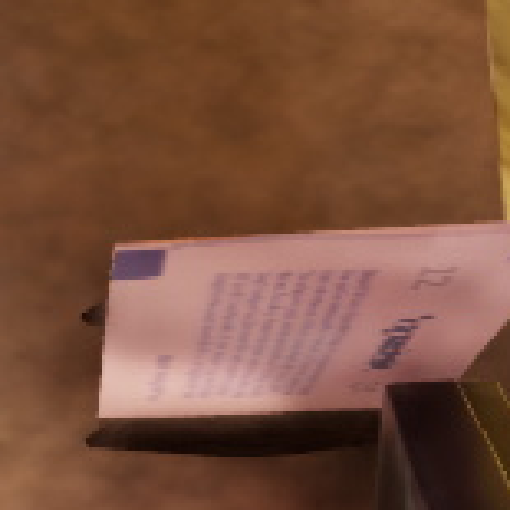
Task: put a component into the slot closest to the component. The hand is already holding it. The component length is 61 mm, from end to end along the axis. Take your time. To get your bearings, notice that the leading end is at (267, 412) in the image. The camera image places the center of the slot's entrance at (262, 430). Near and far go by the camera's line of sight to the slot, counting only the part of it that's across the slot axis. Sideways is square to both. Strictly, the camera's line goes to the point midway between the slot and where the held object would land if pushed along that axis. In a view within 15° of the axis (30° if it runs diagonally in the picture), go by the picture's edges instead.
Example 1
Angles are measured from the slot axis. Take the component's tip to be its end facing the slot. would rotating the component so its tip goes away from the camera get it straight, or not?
no

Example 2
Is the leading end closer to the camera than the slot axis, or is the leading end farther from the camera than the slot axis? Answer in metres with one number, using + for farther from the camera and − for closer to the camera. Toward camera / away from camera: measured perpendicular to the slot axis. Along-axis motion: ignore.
-0.0002
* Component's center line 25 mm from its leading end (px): (295, 355)
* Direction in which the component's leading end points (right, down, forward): [0.00, 0.13, 0.99]
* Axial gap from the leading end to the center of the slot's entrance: 0.0071 m
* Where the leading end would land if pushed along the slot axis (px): (259, 430)
